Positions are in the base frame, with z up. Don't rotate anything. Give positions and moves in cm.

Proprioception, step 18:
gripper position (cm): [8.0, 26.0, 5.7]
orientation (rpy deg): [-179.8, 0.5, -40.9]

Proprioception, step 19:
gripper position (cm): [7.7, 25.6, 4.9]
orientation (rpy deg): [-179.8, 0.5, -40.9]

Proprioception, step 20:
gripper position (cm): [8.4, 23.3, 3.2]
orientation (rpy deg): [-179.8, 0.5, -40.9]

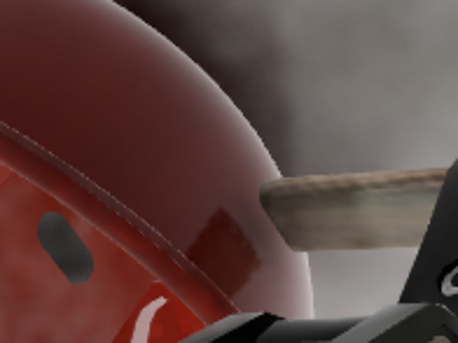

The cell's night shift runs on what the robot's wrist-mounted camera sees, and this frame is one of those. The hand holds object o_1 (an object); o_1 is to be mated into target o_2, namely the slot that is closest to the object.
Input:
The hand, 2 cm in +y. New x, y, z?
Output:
[8.4, 25.3, 3.2]
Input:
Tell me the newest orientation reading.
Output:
[-179.8, 0.5, -40.9]
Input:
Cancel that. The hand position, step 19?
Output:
[7.7, 25.6, 4.9]
